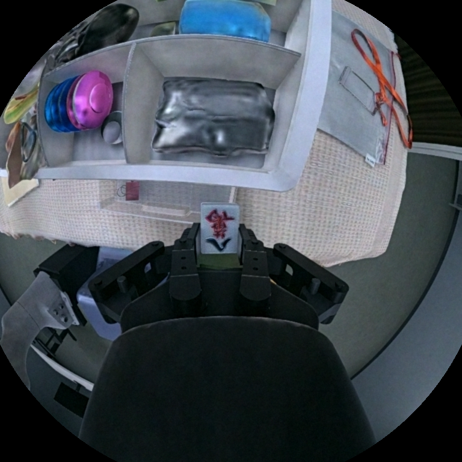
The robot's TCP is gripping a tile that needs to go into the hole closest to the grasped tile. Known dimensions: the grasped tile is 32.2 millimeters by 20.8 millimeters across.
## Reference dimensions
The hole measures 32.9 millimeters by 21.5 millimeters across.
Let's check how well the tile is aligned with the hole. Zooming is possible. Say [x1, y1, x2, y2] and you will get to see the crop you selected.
[140, 210, 260, 330]
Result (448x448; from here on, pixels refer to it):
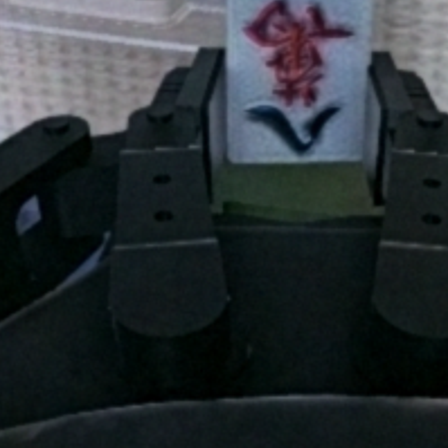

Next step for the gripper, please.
Tilt the tile's rear end 8° right and 11° to the near side, pivoting on its leading end. Roll it 8° clockwise, as seen from its rear end. Then push it straight in.

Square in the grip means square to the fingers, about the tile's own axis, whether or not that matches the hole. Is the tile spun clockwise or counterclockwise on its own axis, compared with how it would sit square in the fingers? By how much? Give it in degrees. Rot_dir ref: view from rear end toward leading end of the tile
Counterclockwise, 6°

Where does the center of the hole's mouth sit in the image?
(280, 231)

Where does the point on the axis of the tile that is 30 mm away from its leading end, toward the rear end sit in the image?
(295, 27)

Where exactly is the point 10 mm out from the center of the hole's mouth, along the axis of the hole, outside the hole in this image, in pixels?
(285, 199)

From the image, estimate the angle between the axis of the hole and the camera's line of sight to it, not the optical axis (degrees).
54°

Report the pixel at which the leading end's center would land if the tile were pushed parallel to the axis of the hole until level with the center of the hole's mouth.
(281, 231)

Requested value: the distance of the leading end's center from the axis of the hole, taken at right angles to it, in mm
0.2 mm
